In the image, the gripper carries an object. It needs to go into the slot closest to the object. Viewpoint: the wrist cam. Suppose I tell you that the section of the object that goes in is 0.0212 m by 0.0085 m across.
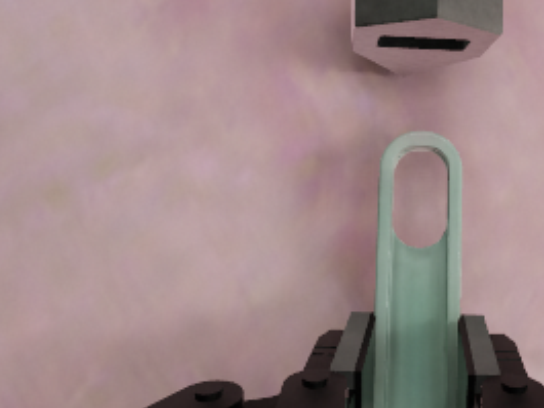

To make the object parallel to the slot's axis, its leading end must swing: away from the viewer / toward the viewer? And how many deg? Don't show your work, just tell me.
2° toward
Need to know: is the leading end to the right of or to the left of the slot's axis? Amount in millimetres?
0.2 mm left
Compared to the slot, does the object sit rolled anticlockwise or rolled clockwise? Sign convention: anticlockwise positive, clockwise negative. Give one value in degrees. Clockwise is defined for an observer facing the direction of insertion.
9
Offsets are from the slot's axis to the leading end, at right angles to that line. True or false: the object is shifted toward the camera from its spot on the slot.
False
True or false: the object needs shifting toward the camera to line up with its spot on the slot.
True
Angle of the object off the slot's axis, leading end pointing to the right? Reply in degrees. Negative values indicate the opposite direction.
1
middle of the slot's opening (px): (423, 43)
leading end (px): (421, 133)
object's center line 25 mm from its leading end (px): (419, 231)
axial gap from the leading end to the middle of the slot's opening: 21.8 mm
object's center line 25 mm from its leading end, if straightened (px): (420, 231)
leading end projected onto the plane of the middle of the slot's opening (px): (422, 47)
